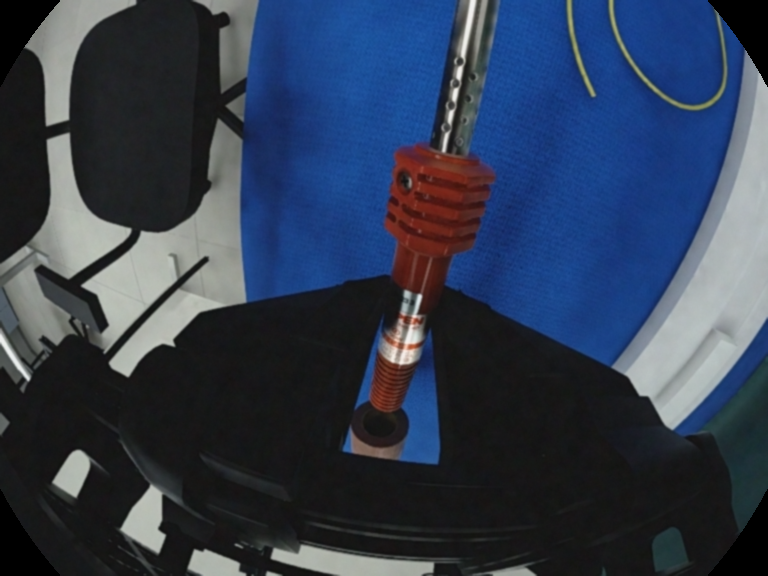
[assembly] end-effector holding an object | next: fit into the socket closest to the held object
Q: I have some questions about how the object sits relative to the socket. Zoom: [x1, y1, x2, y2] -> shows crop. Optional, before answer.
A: [270, 240, 490, 460]
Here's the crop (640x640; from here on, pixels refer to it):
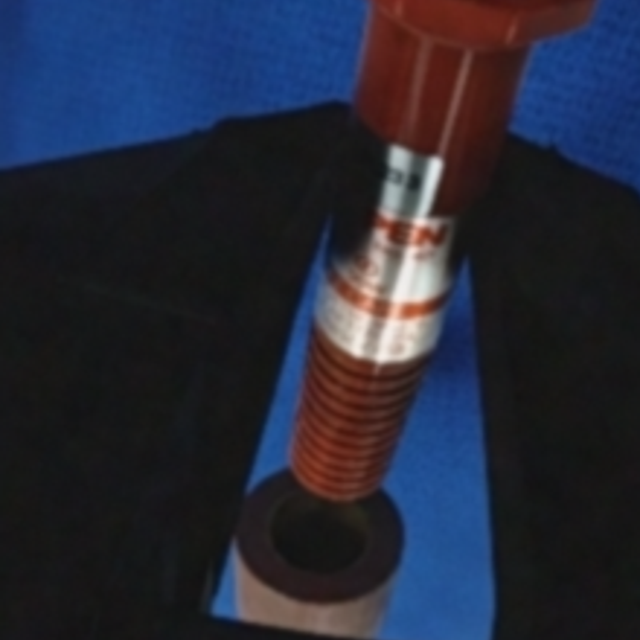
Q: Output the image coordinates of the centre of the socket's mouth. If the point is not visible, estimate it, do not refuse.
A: (319, 530)
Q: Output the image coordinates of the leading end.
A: (339, 457)
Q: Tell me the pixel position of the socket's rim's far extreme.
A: (324, 490)
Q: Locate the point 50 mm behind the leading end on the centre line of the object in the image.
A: (394, 253)
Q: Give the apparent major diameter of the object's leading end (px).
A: 101 px
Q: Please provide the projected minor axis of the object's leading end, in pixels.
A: 85 px
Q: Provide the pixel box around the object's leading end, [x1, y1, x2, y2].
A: [288, 416, 389, 501]
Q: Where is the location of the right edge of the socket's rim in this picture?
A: (369, 535)
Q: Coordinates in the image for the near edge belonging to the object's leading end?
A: (333, 501)
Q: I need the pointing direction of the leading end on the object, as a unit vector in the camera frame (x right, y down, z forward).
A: [-0.13, 0.77, 0.62]
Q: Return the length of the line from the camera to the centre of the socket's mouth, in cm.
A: 16.7 cm
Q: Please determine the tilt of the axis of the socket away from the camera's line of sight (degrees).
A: 31.0°
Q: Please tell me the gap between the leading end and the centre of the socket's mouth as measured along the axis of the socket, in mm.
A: 24.2 mm
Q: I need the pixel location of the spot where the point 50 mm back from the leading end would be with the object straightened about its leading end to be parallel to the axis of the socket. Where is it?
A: (366, 226)
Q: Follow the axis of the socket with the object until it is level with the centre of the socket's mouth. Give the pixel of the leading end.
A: (329, 531)
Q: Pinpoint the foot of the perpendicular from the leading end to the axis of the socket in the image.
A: (327, 456)
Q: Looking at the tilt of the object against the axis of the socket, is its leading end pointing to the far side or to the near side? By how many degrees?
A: far side, 5.0°
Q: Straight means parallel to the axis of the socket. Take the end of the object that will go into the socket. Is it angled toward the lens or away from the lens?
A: Away from the lens
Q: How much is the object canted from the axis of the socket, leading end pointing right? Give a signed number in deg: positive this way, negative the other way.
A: -4.3
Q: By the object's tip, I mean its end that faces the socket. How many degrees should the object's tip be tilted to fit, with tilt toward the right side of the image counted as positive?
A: 4.3°
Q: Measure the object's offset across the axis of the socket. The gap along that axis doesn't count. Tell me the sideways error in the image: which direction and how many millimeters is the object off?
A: Right, 1.9 mm
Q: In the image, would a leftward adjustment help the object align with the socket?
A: Yes
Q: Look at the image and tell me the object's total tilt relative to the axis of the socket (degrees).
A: 6.6°
